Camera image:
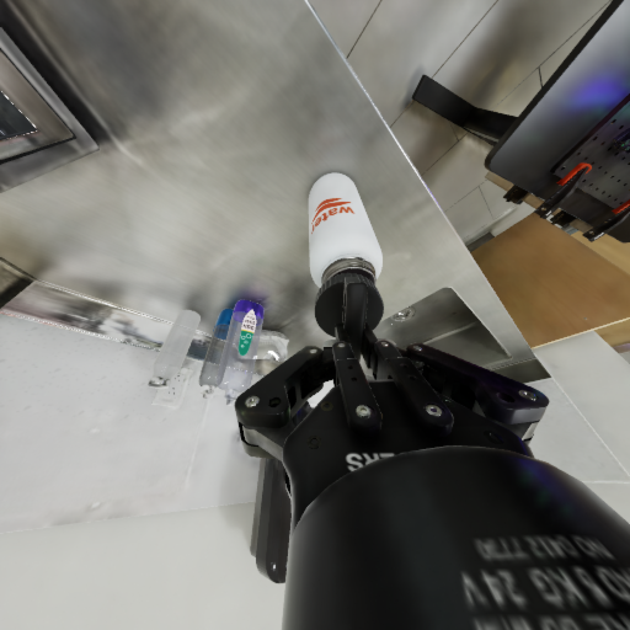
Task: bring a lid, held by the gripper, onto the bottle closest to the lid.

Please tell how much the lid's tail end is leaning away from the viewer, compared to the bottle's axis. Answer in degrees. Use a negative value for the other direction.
-21
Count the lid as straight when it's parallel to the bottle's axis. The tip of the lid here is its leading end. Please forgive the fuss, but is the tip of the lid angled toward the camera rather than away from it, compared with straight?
No
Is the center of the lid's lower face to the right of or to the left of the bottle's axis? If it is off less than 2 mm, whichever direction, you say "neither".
Left
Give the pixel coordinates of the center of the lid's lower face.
x=346, y=303
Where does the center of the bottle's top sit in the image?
x=349, y=288
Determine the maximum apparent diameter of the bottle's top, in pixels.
53 px
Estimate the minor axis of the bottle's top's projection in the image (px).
36 px
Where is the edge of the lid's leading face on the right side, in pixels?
x=379, y=296
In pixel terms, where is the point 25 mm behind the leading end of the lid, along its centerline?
x=349, y=315
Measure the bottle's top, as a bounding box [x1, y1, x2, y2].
[323, 267, 376, 305]
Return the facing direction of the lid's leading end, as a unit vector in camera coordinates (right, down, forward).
[0.05, -0.53, 0.85]
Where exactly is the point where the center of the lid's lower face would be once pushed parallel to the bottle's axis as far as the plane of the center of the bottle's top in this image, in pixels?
x=344, y=289
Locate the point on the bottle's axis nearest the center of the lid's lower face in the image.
x=352, y=302
